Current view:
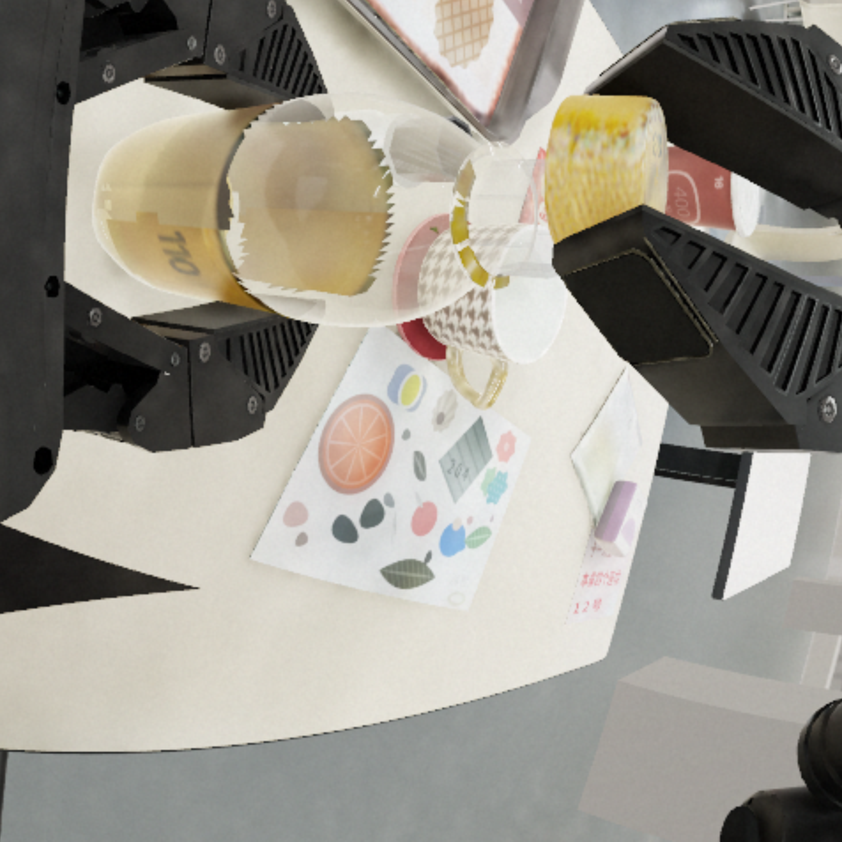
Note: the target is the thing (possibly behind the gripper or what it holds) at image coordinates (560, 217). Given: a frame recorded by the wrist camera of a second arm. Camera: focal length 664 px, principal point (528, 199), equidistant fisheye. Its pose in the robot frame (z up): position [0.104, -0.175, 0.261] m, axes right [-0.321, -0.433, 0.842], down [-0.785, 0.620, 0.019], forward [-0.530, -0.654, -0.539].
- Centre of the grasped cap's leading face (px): (570, 175)
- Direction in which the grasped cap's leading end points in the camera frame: [-0.94, -0.05, 0.35]
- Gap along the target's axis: 5.5 mm
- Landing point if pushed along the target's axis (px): (545, 175)
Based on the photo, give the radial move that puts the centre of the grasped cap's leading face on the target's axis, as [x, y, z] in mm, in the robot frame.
[-10.3, 0.4, 0.0]
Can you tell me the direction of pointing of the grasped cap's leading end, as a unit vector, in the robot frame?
[0.15, 0.15, -0.98]
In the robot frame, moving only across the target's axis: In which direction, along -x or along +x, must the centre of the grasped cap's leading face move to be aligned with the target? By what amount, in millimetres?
10.3 mm -x
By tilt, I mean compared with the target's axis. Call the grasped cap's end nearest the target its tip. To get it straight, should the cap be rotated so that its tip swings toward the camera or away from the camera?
Away from the camera
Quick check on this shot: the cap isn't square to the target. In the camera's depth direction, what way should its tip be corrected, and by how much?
Away from the camera, 12°
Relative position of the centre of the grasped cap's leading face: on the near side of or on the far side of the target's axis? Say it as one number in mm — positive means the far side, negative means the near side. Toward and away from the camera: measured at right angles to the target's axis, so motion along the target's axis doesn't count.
-6.1
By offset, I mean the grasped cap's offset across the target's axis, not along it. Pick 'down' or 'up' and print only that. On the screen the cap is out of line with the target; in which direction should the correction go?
down
